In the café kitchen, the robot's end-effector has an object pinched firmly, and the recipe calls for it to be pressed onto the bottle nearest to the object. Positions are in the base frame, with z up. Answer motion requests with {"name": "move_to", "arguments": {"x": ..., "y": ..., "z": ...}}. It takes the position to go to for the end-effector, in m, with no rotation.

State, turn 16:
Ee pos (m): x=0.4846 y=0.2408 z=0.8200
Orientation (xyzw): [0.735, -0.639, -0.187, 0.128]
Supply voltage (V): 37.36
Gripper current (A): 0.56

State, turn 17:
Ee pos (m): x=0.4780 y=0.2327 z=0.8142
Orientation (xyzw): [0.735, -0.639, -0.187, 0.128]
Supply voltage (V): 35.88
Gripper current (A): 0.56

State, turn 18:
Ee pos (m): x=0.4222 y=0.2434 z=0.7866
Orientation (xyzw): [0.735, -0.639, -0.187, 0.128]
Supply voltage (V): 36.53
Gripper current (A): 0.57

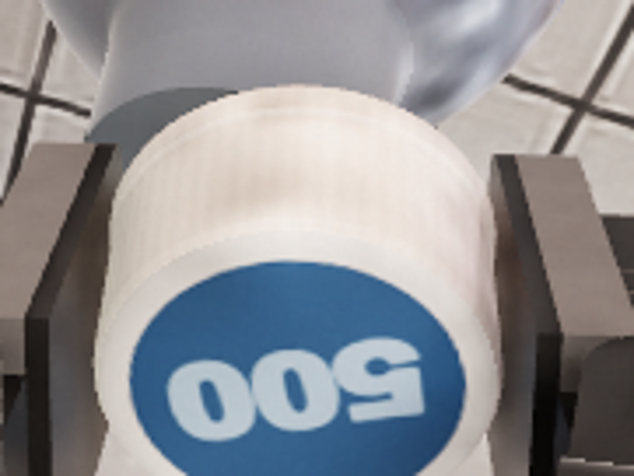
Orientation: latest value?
[0.735, -0.639, -0.187, 0.128]
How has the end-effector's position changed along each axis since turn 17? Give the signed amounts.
x=-0.0558 y=0.0107 z=-0.0276
